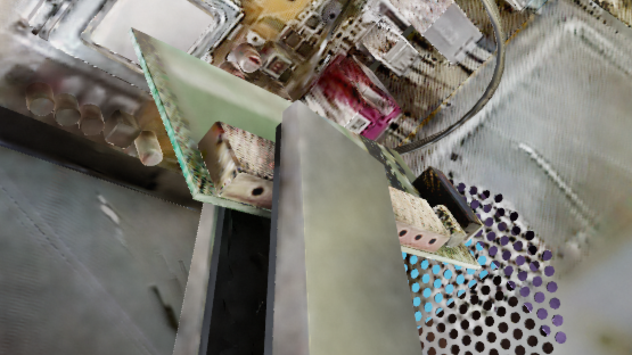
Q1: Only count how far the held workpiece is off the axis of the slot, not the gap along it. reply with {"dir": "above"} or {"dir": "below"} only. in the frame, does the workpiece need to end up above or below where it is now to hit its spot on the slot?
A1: {"dir": "above"}

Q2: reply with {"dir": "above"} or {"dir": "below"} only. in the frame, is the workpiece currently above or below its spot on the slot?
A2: {"dir": "below"}

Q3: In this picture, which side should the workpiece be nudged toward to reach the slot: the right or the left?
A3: It should be nudged toward the left.

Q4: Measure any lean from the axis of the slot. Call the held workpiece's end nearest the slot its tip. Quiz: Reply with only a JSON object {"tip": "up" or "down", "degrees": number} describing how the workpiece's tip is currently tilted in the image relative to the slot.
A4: {"tip": "up", "degrees": 3}

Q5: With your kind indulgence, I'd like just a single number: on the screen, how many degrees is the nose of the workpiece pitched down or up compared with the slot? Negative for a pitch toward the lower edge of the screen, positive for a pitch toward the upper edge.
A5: +3°

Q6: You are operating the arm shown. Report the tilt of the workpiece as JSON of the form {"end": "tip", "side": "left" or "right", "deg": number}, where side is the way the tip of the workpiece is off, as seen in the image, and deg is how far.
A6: {"end": "tip", "side": "right", "deg": 3}
